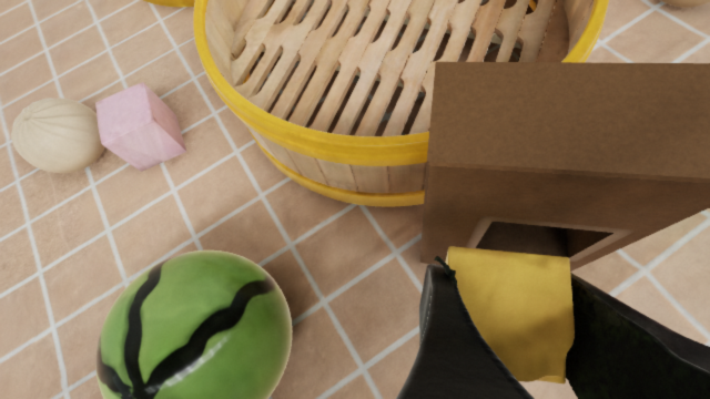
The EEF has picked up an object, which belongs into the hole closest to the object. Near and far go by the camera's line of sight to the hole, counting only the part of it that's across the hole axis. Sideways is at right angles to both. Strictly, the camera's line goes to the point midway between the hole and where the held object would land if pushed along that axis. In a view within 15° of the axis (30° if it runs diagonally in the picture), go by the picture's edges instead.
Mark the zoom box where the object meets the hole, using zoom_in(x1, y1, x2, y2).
zoom_in(270, 19, 650, 399)
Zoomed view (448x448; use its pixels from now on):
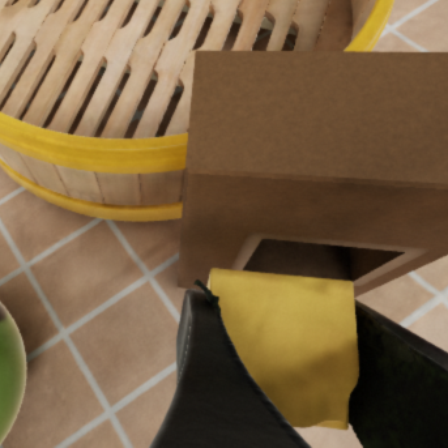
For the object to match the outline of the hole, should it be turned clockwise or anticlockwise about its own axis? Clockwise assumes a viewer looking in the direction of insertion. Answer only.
clockwise
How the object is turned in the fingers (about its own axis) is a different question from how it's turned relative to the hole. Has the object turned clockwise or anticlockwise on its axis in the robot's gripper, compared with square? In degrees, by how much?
anticlockwise, 12.5°
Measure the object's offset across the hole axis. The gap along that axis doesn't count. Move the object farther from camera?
Yes
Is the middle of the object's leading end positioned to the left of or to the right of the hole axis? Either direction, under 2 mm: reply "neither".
left
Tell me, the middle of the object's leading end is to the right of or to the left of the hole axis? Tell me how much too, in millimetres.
left, 12.0 mm
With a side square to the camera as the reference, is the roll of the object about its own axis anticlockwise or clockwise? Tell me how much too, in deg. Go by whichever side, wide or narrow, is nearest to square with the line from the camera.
clockwise, 9.0°
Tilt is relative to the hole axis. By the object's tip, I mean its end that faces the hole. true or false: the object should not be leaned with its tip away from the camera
false
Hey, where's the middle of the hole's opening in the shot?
(311, 262)
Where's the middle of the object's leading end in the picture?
(268, 284)
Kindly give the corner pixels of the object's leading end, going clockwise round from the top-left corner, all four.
(210, 267), (354, 280), (315, 298), (206, 287)
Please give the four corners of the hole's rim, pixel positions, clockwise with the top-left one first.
(262, 238), (407, 251), (351, 282), (241, 270)
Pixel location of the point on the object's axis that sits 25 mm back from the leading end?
(267, 375)
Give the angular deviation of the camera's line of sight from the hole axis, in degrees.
73.7°
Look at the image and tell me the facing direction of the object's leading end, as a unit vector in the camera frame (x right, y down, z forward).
[0.13, -0.95, 0.29]
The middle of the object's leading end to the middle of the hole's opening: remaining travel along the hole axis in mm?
10.7 mm
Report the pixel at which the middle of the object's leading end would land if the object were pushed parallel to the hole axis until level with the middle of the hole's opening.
(268, 249)
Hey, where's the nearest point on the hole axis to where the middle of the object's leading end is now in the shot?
(312, 296)
